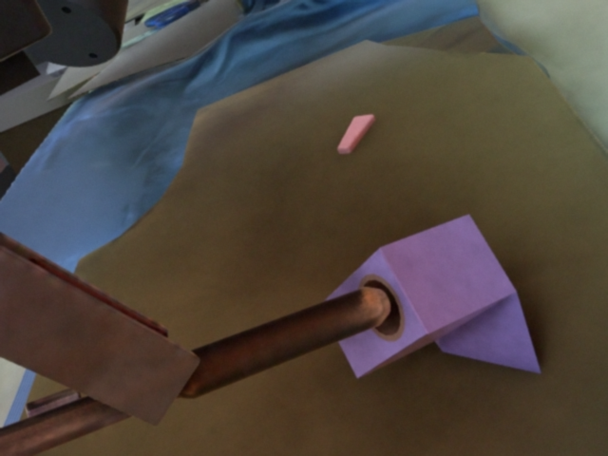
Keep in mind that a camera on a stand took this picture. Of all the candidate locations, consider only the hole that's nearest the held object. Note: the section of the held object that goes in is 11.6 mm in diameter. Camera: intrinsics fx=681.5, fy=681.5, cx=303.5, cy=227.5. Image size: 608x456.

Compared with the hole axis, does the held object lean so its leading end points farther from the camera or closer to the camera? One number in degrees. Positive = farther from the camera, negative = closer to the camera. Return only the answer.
-4

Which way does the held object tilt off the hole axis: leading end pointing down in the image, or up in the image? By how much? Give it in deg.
down, 2°

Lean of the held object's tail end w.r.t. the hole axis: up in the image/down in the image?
up

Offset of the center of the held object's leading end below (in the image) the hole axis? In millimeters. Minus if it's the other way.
-1

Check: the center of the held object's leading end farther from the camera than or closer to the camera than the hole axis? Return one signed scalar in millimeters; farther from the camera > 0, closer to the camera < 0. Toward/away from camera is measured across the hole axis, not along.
-7

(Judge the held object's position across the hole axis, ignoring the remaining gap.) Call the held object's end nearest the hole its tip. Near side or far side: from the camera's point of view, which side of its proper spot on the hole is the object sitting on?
Near side

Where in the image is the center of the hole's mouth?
[380, 307]

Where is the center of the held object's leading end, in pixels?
[382, 301]

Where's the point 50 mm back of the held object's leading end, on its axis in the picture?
[222, 363]

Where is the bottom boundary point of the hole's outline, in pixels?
[392, 335]

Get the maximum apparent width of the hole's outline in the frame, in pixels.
59 px

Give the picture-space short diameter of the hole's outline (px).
33 px

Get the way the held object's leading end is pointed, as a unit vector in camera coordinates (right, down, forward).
[0.86, -0.26, 0.44]

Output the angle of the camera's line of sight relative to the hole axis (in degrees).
56°

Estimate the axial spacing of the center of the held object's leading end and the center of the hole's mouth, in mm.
3 mm
